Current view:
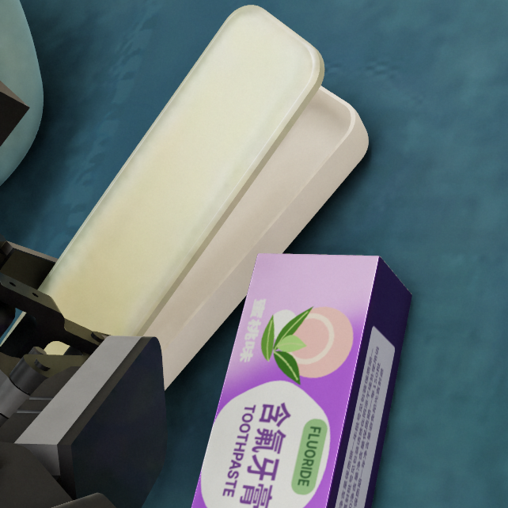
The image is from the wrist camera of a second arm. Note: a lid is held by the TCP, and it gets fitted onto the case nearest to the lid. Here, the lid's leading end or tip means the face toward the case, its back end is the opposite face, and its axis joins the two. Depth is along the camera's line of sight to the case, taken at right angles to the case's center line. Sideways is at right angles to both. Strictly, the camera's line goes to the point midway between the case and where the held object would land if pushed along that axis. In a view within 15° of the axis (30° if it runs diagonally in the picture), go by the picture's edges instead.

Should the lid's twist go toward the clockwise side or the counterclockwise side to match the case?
counterclockwise

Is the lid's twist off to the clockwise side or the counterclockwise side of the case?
clockwise

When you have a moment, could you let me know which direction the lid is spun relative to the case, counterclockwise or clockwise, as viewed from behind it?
Clockwise

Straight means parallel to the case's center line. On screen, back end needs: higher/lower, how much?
Higher, 13°

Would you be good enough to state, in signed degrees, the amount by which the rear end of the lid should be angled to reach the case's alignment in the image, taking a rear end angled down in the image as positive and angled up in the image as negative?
-13°

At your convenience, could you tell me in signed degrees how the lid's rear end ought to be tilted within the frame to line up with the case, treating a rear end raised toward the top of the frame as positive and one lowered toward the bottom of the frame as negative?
+13°
